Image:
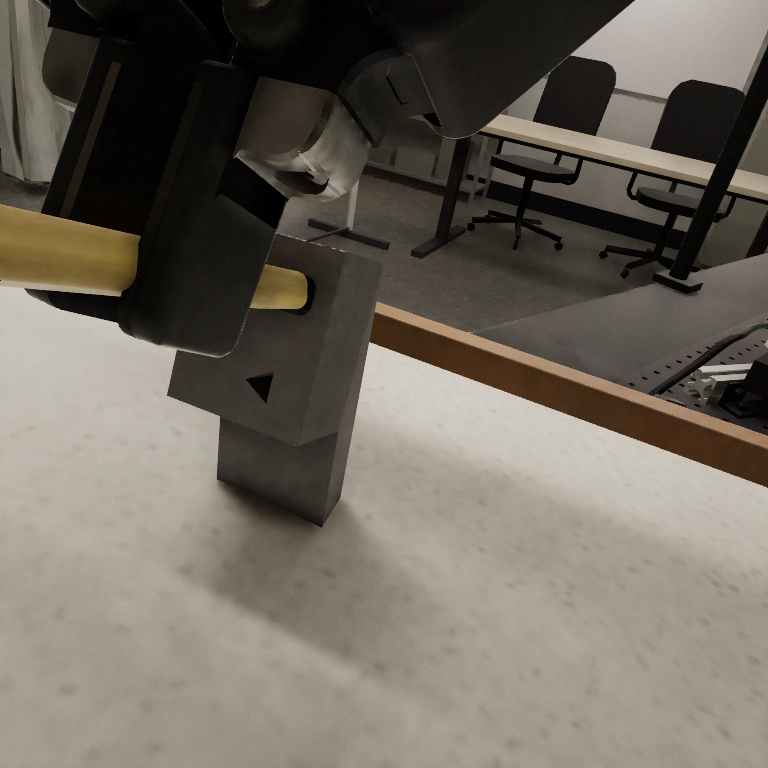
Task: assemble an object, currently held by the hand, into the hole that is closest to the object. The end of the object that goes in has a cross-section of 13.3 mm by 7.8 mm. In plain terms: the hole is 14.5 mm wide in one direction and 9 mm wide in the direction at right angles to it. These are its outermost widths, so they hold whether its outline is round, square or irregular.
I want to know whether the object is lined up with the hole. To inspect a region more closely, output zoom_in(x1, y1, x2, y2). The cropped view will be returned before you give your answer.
zoom_in(210, 210, 360, 360)
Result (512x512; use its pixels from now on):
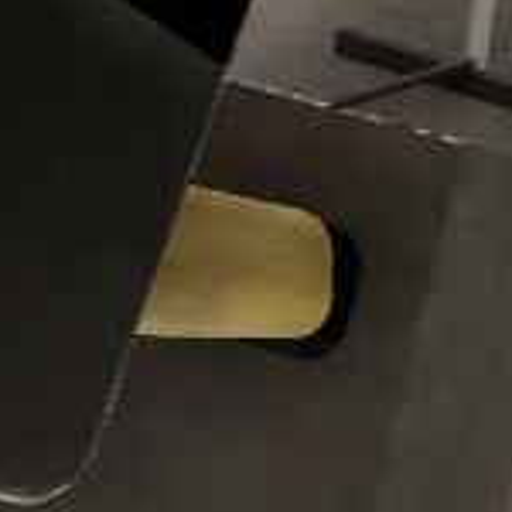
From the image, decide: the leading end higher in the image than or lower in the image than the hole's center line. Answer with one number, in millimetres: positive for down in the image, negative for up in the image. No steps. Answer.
+0.2
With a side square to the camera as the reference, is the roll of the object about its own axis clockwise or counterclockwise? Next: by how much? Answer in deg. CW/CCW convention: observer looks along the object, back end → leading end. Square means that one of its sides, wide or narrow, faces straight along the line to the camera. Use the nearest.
8° counterclockwise
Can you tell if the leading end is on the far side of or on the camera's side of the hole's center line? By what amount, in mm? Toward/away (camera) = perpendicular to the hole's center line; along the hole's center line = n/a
2.5 mm to the camera's side
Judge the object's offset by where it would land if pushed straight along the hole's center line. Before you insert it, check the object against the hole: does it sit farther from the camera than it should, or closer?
Closer
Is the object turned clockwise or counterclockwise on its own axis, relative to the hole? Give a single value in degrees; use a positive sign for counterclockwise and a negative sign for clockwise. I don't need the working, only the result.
+15
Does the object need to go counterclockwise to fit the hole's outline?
No
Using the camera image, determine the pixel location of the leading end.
(254, 277)
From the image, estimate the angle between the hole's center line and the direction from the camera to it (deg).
28
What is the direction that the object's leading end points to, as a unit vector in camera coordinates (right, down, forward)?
[0.32, -0.07, 0.94]
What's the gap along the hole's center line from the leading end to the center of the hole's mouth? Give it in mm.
4.7 mm
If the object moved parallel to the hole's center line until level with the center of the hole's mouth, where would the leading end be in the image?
(288, 281)
